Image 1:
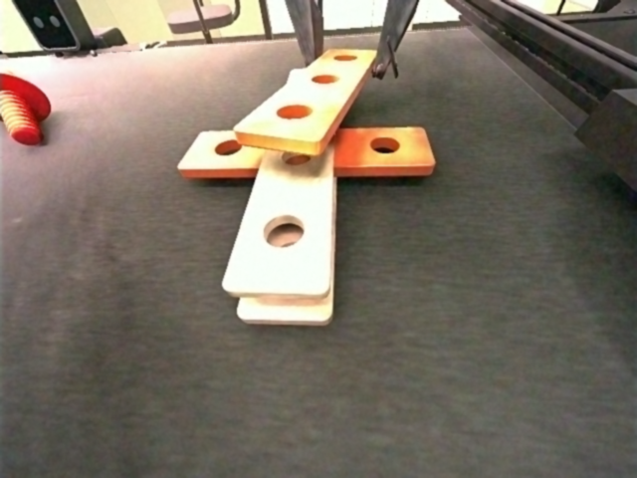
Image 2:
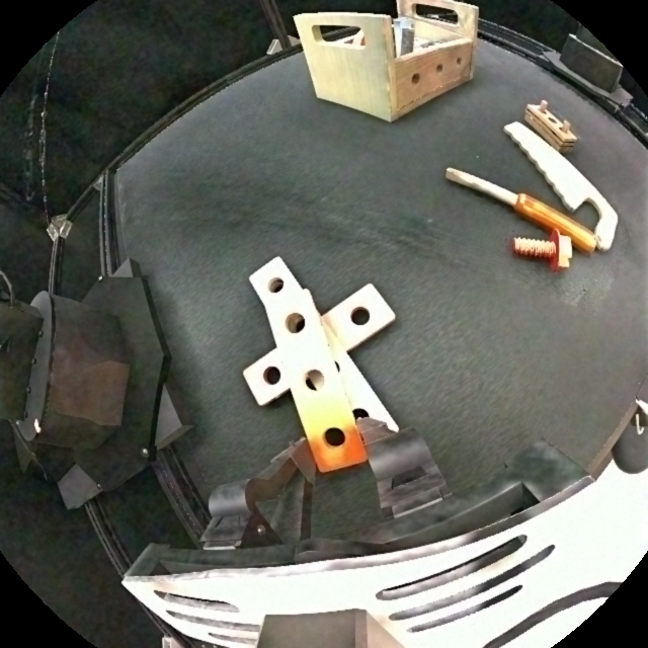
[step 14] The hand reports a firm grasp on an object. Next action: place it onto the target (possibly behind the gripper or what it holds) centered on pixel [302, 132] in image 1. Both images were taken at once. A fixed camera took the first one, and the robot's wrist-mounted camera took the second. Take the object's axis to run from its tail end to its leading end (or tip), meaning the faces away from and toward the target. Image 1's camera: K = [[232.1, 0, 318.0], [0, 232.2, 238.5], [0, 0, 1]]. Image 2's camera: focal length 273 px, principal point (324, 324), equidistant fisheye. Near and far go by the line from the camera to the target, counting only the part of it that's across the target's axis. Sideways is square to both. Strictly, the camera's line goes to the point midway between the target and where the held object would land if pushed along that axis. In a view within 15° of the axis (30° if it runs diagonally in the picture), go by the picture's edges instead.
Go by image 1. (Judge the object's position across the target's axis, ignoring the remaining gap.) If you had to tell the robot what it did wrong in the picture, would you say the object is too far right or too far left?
I'd say it's too far right.

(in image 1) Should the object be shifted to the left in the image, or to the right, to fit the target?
It should be shifted to the left.

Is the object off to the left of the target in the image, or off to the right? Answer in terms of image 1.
It's off to the right.

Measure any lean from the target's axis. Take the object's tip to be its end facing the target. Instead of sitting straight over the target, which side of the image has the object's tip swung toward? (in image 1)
Left

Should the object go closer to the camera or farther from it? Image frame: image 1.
Closer

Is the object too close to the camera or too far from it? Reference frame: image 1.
Too far

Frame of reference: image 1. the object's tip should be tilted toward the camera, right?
no

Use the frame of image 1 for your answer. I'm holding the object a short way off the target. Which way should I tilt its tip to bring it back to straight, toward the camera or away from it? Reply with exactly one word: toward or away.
away
